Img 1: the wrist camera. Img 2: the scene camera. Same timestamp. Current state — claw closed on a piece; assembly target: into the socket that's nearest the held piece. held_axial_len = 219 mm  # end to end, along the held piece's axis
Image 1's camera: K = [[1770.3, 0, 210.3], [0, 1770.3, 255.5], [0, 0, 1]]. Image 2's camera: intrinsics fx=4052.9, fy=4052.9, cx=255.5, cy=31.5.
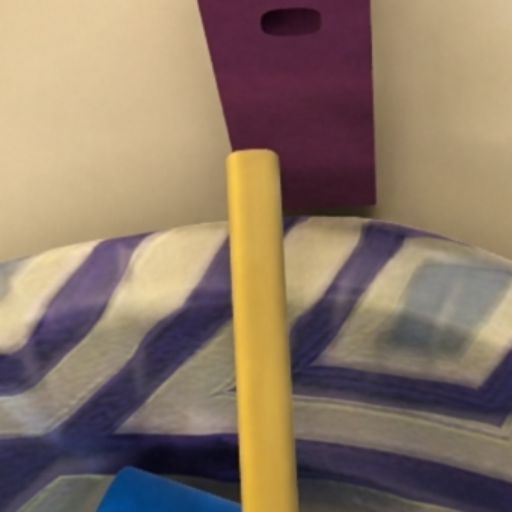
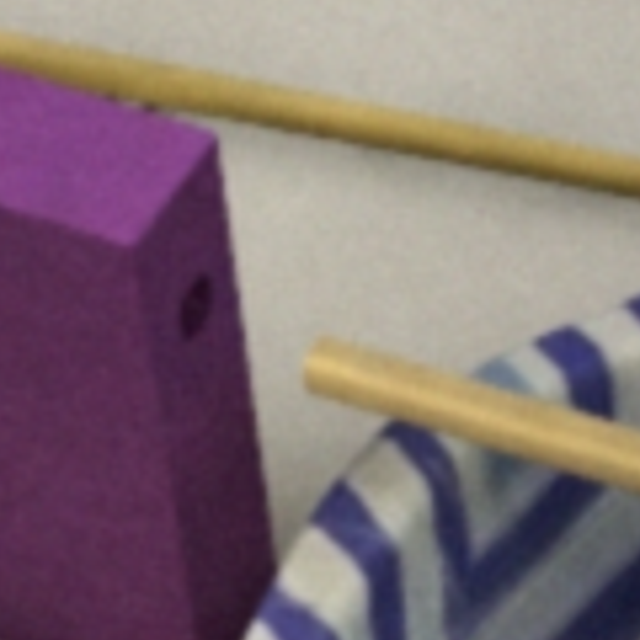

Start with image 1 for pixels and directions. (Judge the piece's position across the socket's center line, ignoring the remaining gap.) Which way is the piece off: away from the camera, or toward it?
toward
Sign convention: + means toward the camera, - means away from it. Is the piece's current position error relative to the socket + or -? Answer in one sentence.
The error is +.
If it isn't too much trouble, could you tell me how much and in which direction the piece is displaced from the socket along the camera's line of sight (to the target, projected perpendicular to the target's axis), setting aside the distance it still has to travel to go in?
2.4 mm toward the camera
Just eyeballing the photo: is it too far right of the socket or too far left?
It's too far left.
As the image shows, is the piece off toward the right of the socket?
No
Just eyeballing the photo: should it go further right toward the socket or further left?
It should go further right.
